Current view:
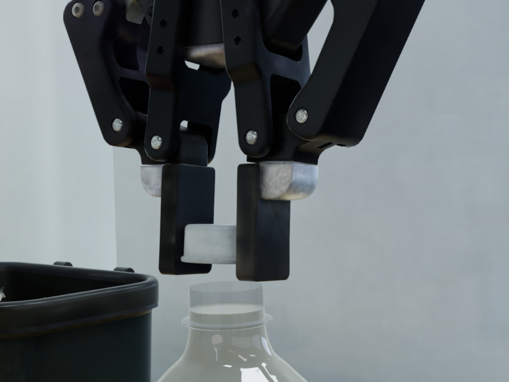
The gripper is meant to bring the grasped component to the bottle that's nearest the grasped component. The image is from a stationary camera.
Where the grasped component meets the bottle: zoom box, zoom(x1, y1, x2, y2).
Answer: zoom(150, 210, 300, 360)
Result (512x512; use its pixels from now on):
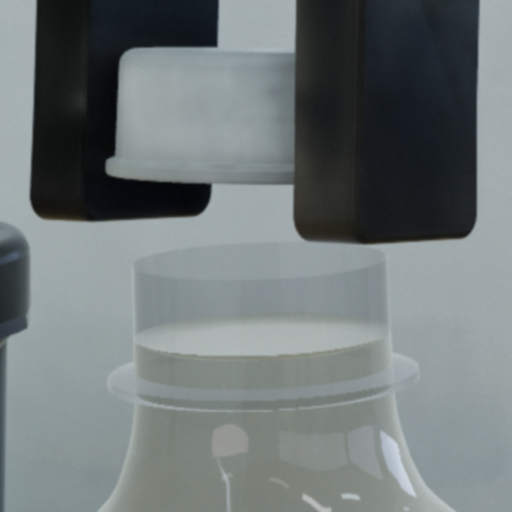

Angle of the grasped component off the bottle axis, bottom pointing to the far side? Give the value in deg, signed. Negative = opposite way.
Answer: -3.5

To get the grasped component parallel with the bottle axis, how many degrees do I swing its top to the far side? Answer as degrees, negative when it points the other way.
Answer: -3.5
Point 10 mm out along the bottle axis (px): (259, 232)
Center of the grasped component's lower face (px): (255, 175)
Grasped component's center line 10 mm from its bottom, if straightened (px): (252, 74)
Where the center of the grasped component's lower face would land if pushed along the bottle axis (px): (260, 333)
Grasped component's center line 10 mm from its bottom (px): (256, 74)

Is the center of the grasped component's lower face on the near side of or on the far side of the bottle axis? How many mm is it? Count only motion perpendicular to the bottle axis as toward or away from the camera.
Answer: 0 mm
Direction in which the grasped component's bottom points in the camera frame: [-0.01, 1.00, -0.02]

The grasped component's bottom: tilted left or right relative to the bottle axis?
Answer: Left

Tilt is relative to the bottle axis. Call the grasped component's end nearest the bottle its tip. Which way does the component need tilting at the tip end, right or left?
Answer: Right
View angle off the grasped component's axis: 86.8 degrees
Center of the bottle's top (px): (262, 333)
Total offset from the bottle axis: 0 mm
